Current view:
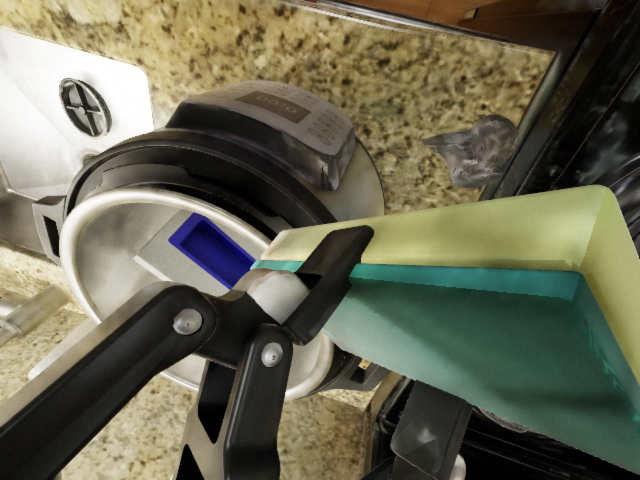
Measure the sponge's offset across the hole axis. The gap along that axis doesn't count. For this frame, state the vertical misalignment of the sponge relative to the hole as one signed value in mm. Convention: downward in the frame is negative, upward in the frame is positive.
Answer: -22.4 mm

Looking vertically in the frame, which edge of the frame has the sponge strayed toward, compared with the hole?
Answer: The bottom edge

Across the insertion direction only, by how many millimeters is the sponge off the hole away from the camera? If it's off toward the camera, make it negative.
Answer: +6.0 mm

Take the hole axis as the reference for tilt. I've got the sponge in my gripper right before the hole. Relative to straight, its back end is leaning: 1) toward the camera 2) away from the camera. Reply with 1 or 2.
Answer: 1

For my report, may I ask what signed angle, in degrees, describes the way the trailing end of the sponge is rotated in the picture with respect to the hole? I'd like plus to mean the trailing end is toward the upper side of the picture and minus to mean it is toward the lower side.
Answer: -4°

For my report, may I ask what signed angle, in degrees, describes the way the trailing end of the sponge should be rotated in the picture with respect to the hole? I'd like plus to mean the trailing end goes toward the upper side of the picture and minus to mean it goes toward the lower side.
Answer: +4°
